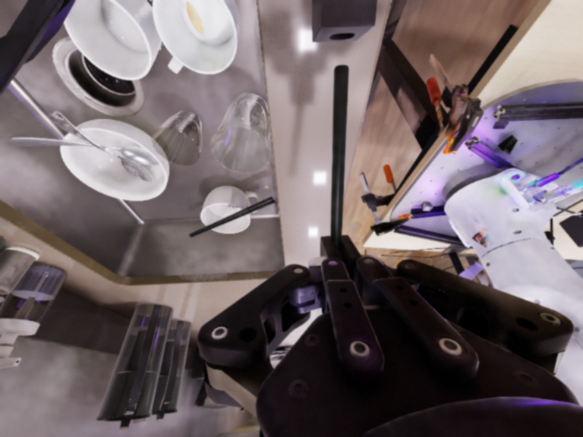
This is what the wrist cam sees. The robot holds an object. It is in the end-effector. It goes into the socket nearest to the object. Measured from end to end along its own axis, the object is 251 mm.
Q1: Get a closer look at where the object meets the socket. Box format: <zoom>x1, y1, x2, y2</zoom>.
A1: <zoom>280, 0, 430, 150</zoom>
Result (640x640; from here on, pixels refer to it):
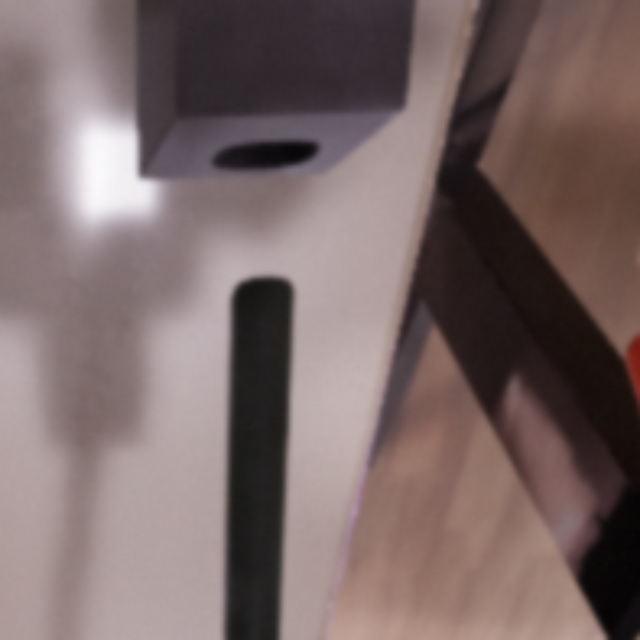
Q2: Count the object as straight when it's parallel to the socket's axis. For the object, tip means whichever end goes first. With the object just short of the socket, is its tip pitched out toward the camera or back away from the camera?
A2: Back away from the camera
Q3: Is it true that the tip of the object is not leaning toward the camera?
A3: Yes
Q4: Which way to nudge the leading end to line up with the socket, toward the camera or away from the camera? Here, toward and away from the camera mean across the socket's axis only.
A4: away
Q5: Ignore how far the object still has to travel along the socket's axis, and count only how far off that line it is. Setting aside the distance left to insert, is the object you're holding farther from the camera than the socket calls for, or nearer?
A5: Nearer
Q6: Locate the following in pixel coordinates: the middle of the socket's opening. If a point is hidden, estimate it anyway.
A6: [265, 155]
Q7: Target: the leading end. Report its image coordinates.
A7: [262, 282]
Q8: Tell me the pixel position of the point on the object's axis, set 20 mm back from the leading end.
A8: [256, 456]
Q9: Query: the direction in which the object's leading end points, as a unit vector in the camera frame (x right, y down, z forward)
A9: [-0.03, -0.95, -0.31]
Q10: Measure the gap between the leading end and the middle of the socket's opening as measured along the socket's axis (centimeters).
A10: 1.46 cm
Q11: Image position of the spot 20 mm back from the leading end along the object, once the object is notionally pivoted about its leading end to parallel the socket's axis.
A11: [255, 458]
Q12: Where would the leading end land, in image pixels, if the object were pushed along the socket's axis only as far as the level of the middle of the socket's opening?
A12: [268, 137]
